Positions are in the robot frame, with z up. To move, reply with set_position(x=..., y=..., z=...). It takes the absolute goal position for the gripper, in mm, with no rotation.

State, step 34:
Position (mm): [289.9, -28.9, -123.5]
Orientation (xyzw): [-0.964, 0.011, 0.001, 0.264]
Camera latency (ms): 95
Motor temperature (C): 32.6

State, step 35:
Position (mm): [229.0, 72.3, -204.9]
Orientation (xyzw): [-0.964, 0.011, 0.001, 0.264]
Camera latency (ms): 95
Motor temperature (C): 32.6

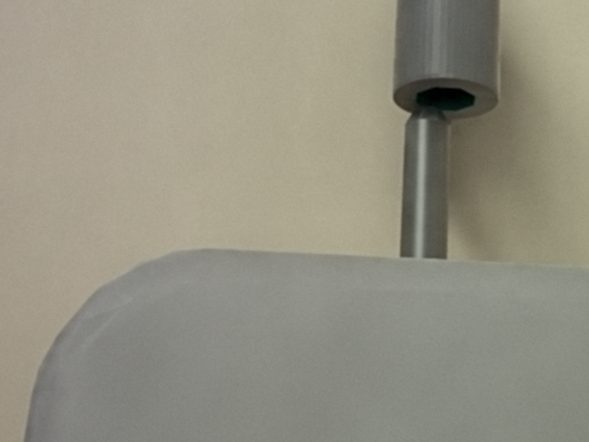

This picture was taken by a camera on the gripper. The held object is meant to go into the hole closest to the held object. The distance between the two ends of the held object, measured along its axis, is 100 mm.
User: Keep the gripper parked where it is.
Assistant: set_position(x=229.0, y=72.3, z=-204.9)
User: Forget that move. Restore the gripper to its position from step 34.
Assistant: set_position(x=289.9, y=-28.9, z=-123.5)
